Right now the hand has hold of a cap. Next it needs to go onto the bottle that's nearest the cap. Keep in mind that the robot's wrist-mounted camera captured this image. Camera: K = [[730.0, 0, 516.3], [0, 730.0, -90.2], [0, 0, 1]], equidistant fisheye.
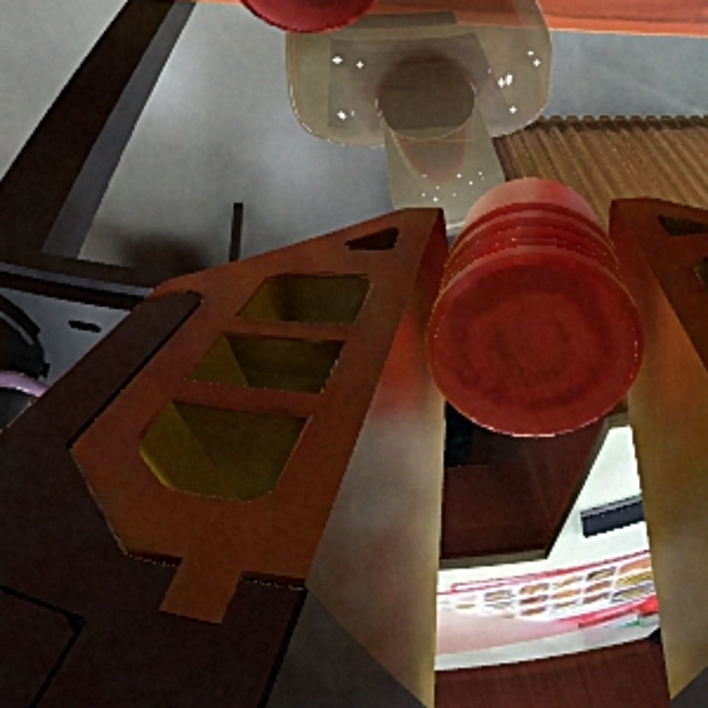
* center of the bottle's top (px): (448, 191)
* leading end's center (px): (531, 242)
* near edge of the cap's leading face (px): (515, 178)
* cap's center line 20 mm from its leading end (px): (532, 294)
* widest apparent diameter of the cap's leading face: 140 px
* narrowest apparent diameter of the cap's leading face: 128 px
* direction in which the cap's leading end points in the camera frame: [0.01, 0.12, 0.99]
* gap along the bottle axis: 13 mm
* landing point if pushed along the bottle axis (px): (512, 194)
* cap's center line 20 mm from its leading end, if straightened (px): (568, 337)
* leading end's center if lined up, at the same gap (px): (460, 240)

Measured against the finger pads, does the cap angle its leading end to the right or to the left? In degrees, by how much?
1° right

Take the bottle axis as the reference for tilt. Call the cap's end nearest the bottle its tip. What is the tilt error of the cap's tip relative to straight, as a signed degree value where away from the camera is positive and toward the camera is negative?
+24°

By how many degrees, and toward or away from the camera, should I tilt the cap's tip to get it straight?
24 degrees, toward the camera.

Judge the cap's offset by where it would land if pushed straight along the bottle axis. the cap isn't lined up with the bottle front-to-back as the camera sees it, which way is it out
back, away from the camera

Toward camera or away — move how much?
4 mm toward the camera.

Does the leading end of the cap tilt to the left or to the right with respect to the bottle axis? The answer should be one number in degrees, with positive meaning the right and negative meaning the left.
7
